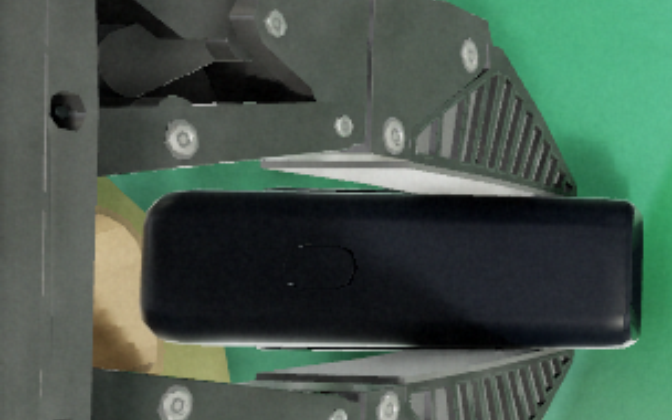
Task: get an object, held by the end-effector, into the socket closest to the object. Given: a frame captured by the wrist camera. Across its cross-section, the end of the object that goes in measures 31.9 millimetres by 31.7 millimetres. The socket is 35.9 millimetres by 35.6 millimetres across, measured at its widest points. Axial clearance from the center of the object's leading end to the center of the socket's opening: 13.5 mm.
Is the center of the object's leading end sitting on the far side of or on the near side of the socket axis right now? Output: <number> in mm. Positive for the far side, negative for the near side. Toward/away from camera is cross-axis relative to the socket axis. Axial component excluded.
9.5
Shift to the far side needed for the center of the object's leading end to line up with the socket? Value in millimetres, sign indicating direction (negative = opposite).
-9.5
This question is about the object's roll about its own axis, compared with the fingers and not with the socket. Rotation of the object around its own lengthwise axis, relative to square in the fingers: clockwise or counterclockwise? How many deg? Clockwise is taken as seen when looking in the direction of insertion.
clockwise, 3°
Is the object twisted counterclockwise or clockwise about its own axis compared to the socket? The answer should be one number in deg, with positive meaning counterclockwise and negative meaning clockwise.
9
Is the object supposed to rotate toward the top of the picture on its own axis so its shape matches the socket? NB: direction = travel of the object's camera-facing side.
yes
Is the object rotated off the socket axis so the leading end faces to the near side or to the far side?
far side
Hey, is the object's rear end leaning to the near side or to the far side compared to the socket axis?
near side
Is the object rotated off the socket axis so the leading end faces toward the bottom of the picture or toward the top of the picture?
up
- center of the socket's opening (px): (82,287)
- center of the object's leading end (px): (183,268)
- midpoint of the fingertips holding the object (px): (517,272)
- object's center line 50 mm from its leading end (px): (425,271)
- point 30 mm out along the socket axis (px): (233,243)
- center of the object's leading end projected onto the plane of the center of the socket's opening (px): (118,286)
